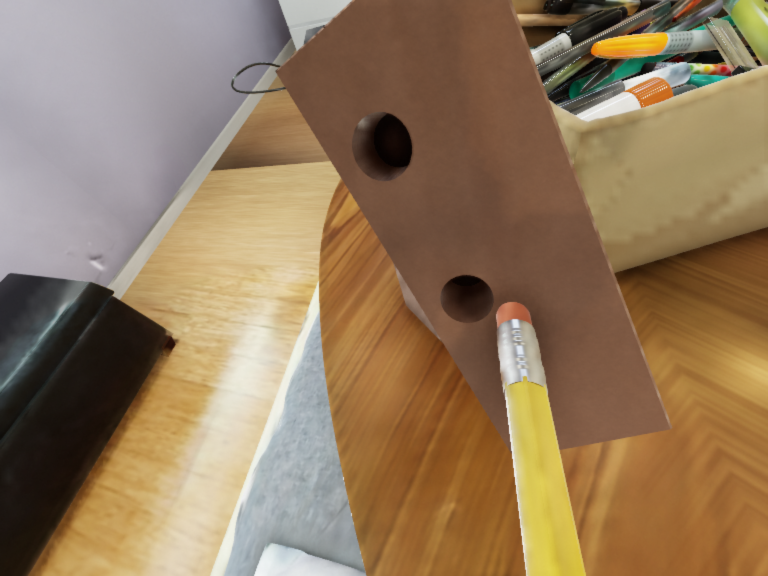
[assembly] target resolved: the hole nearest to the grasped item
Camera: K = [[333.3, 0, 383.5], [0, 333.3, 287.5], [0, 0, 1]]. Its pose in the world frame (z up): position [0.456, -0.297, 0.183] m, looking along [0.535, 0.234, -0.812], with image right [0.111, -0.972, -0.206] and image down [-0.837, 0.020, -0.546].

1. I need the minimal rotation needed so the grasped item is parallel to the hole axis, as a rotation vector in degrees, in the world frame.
[0, 17, 0]
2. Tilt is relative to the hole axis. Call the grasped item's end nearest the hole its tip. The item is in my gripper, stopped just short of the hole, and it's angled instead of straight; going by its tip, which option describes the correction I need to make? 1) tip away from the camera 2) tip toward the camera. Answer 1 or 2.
1
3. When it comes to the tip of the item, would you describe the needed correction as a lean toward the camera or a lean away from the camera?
Away
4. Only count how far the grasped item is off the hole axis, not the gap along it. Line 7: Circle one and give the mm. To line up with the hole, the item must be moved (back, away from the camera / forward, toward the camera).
Back, away from the camera, 0.9 mm
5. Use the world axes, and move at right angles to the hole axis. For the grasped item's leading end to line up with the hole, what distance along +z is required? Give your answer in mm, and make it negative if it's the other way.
-1.8
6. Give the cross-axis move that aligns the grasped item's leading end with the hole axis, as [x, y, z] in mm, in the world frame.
[-1.0, 9.3, -1.8]
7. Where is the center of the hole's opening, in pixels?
(466, 299)
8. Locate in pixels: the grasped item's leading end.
(512, 311)
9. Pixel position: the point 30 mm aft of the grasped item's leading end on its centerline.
(535, 460)
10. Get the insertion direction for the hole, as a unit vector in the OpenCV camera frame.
[0.20, -0.46, 0.87]
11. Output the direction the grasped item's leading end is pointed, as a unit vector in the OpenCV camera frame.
[0.15, -0.70, 0.70]
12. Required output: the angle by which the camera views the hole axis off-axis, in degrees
29.3°
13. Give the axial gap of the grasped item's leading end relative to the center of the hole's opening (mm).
8.9 mm
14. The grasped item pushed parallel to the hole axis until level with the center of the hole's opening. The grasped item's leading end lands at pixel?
(507, 291)
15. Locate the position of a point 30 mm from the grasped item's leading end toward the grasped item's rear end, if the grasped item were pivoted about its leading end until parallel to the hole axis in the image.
(541, 426)
